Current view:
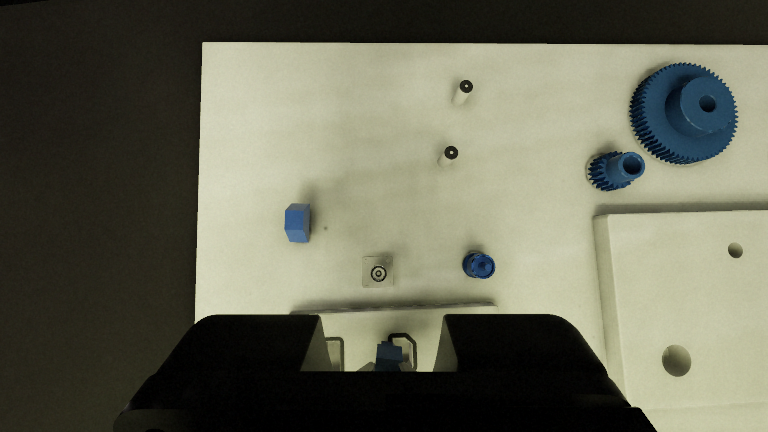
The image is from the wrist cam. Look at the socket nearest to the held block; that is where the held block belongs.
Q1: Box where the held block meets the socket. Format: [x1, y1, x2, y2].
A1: [360, 300, 460, 400]
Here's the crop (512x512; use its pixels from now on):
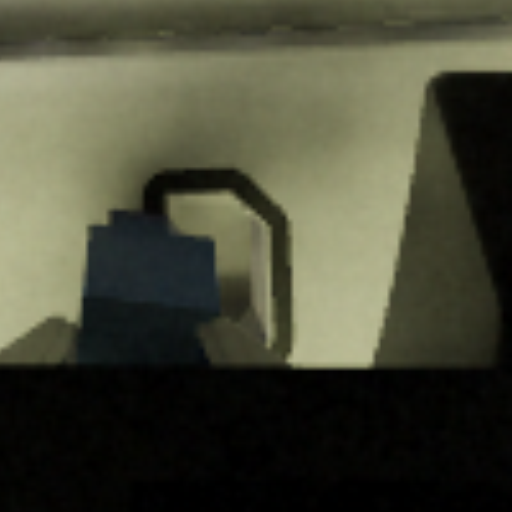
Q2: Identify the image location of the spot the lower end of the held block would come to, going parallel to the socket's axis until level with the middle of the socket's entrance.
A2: [137, 283]
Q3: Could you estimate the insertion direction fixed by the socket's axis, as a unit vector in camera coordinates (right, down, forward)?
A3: [-0.06, 0.11, 0.99]
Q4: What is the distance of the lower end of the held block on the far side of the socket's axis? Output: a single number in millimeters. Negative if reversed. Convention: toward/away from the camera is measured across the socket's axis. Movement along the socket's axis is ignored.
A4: -3.0
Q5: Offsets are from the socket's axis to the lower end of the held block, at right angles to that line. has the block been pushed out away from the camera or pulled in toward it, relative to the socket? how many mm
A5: pulled in toward the camera, 3.0 mm
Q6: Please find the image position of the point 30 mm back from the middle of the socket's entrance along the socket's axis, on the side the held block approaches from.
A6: [257, 396]
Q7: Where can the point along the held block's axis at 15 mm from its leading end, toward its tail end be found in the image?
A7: [139, 360]
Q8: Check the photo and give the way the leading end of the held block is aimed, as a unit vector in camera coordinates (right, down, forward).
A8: [0.01, 0.01, 1.00]
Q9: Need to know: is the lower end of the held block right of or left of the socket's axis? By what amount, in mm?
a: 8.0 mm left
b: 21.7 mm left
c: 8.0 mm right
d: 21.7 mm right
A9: a
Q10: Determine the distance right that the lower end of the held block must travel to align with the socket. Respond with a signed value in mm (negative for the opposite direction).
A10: 8.0
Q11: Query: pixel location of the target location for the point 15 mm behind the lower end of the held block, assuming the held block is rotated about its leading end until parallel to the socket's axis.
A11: [150, 344]
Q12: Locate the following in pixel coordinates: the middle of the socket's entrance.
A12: [218, 287]
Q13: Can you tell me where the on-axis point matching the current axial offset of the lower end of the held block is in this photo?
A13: [222, 297]
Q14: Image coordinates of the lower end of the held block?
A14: [139, 293]
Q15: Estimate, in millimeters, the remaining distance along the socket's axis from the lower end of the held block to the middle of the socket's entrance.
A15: 3.3 mm
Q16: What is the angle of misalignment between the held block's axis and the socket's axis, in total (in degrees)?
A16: 7°
